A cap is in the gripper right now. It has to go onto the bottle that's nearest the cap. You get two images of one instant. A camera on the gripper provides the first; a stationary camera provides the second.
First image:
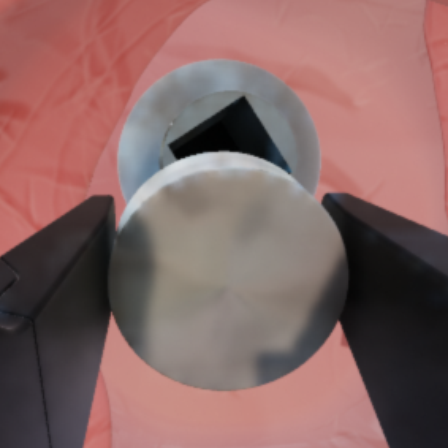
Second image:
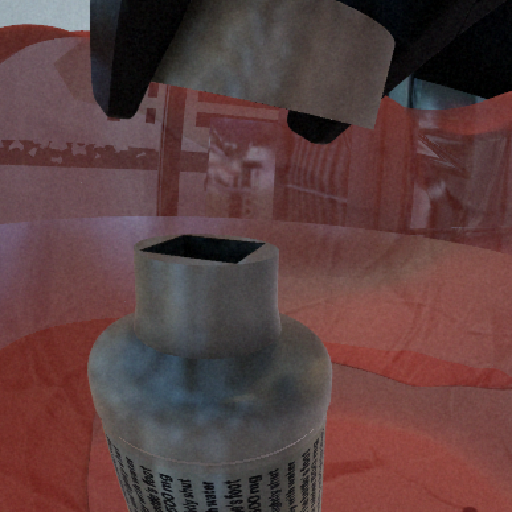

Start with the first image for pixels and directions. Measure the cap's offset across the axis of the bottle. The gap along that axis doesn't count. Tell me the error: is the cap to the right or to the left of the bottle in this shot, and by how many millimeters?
To the left, 4.9 millimeters

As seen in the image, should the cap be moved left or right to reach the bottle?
Right

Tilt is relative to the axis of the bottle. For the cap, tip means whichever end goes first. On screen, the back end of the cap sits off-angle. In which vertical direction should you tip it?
Up

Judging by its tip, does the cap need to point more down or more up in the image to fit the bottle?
down

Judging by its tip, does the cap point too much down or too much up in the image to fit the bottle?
up

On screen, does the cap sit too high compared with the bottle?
No

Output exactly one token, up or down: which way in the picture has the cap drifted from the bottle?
down
